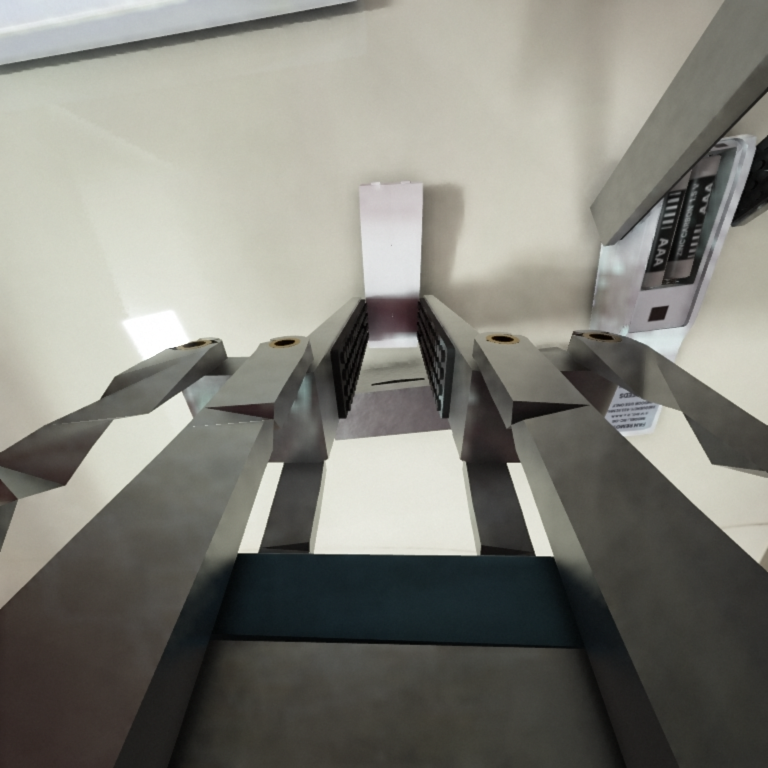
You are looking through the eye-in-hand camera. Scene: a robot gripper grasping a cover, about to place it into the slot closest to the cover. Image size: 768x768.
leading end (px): (392, 346)
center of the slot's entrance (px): (397, 381)
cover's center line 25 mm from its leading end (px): (392, 297)
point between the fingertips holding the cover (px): (392, 319)
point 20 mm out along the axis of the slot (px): (392, 341)
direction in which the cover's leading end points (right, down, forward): [0.03, 0.88, 0.48]
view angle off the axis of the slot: 69°
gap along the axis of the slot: 13.8 mm
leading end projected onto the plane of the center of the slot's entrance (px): (396, 371)
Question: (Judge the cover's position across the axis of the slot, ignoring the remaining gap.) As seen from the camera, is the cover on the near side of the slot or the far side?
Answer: far
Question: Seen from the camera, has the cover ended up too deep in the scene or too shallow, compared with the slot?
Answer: Too deep
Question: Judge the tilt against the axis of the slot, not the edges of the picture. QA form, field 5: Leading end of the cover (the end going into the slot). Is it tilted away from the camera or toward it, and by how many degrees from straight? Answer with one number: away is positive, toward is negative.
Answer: 8°
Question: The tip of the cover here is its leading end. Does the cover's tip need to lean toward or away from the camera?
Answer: It needs to lean toward the camera.
